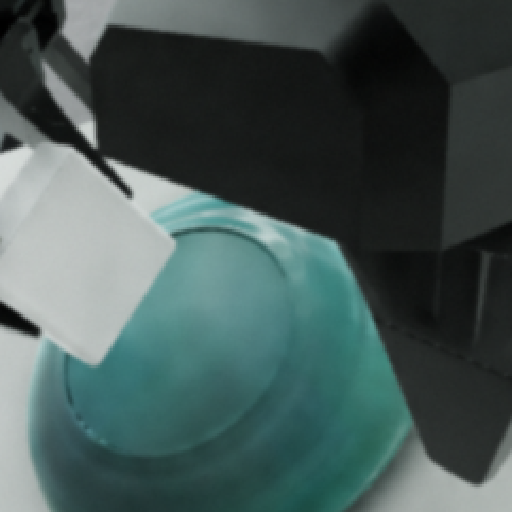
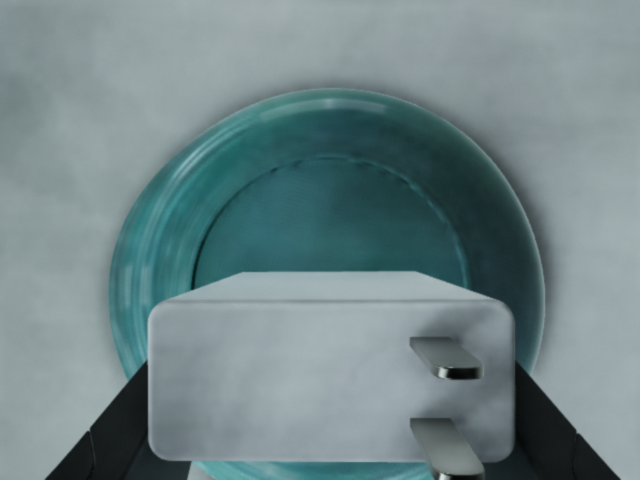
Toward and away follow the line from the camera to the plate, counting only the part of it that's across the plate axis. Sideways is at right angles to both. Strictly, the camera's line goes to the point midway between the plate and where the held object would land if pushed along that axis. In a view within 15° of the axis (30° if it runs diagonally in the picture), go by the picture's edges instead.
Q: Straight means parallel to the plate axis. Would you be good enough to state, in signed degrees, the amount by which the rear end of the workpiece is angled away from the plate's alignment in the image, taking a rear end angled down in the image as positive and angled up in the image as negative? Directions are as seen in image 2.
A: +5°

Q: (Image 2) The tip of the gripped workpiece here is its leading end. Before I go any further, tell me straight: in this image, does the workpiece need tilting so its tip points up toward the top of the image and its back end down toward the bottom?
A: No

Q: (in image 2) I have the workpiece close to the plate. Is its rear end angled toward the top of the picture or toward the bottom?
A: Bottom

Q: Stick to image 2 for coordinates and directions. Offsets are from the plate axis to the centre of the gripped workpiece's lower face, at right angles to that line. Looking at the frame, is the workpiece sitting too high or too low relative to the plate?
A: Too low

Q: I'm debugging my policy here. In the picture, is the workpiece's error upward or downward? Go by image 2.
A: Downward

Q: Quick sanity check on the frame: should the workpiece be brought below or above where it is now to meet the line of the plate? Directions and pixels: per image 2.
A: Above
